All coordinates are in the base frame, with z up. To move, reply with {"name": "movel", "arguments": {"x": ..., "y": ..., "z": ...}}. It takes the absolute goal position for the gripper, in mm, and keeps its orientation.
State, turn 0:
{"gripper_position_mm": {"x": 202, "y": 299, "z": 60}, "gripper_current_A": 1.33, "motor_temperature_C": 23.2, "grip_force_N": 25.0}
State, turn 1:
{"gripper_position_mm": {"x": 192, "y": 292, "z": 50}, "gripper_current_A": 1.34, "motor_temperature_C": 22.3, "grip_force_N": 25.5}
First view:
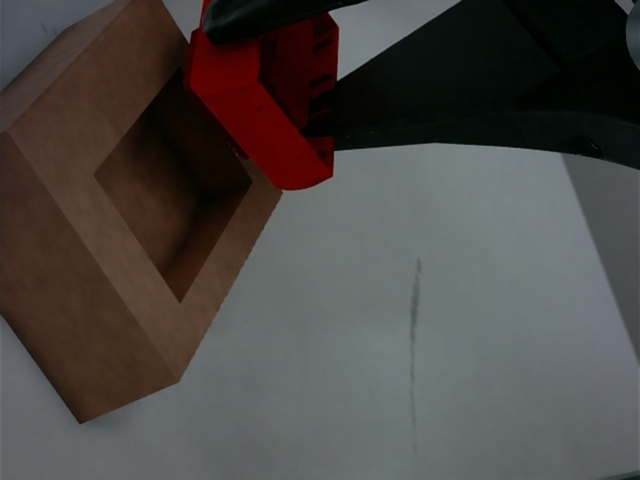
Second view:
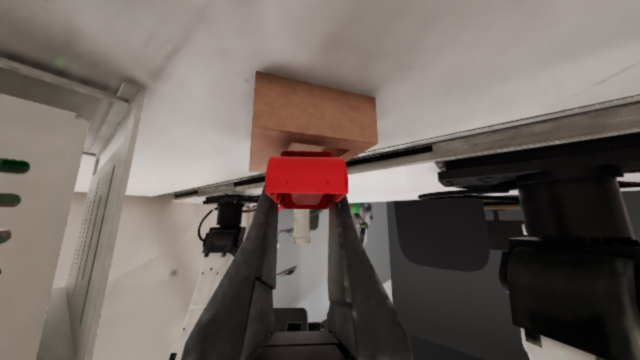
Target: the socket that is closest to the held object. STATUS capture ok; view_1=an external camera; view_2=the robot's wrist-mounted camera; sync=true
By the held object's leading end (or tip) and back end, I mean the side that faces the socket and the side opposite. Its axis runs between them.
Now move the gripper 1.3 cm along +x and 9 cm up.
{"name": "movel", "arguments": {"x": 205, "y": 292, "z": 140}}
